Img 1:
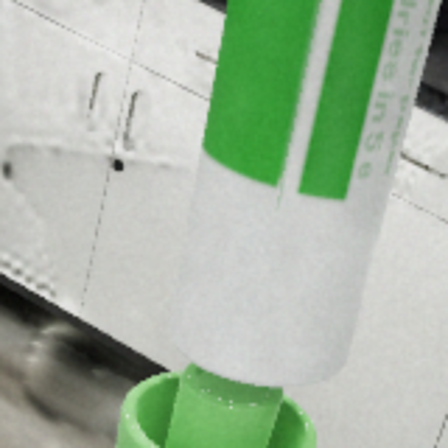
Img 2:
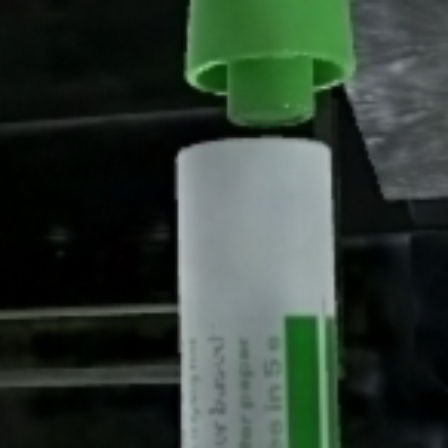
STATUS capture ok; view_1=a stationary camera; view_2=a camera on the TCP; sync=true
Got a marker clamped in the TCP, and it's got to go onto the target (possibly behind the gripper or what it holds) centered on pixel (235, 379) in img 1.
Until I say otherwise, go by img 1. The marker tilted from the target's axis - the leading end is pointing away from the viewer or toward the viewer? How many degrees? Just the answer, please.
Toward, 2 degrees

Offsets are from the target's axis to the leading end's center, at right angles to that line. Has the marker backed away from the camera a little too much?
Yes

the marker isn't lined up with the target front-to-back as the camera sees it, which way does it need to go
forward, toward the camera

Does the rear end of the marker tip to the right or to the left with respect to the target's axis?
Left

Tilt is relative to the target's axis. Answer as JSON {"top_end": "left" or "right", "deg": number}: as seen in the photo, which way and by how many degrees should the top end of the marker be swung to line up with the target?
{"top_end": "right", "deg": 3}
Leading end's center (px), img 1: x=259, y=346
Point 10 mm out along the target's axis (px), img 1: x=259, y=290
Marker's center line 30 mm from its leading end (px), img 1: x=326, y=47
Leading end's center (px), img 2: x=252, y=148
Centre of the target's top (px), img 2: x=270, y=118
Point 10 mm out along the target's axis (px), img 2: x=272, y=207
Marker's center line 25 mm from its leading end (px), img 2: x=258, y=373
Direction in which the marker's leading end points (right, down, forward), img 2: [-0.02, -1.00, 0.03]
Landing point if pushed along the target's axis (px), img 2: x=252, y=119
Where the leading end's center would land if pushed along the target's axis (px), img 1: x=251, y=374

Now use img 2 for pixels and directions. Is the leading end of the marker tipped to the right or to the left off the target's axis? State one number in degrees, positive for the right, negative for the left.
0
